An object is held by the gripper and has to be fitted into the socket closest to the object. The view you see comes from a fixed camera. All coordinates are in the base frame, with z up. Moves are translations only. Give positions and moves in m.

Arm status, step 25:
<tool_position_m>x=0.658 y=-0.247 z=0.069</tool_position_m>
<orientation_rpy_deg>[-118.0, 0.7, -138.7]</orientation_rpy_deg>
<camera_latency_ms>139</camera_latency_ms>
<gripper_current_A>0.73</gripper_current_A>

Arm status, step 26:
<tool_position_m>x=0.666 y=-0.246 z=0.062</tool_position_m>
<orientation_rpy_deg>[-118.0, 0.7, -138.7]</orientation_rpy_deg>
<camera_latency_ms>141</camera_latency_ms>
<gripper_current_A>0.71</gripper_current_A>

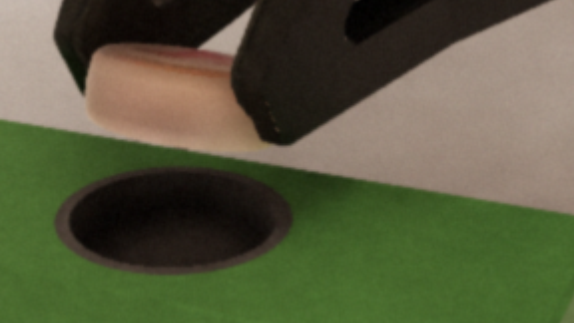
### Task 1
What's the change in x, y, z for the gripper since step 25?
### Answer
x=0.008 y=0.001 z=-0.007

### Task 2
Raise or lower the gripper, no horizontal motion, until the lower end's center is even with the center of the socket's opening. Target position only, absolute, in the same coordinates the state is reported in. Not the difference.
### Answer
x=0.666 y=-0.246 z=0.050

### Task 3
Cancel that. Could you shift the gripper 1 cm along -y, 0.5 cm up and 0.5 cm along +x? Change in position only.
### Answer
x=0.005 y=-0.010 z=0.005
